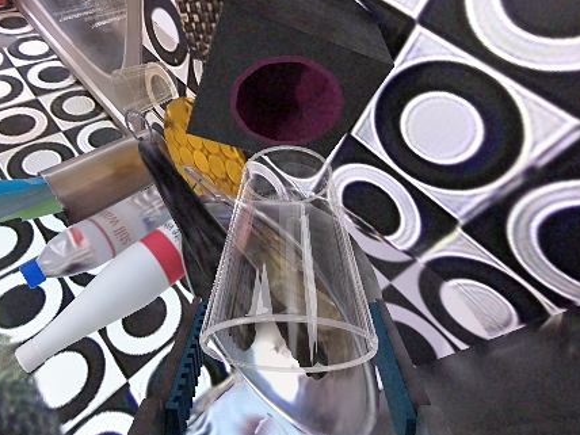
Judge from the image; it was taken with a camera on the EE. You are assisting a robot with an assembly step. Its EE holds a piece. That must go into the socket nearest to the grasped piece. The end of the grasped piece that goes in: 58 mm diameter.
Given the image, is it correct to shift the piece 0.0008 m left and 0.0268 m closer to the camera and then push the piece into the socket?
Yes. It's already straight, so go ahead.
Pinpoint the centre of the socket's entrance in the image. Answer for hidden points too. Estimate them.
(285, 105)
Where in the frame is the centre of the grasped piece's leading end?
(287, 176)
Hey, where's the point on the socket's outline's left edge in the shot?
(235, 105)
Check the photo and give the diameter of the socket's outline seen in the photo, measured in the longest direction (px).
100 px
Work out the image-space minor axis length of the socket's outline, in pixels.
79 px
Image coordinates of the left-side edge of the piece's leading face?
(242, 176)
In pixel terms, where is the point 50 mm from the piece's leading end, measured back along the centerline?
(287, 258)
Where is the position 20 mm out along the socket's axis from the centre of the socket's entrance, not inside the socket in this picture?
(285, 128)
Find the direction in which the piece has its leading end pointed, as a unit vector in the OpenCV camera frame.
[0.04, -0.70, 0.71]
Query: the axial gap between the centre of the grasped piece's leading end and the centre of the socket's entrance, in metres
0.0319 m
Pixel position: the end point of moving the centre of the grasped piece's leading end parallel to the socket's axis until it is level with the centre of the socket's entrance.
(287, 138)
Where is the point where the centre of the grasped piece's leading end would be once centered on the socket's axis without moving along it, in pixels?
(285, 143)
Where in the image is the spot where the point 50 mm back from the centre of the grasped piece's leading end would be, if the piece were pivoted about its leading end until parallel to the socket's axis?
(286, 257)
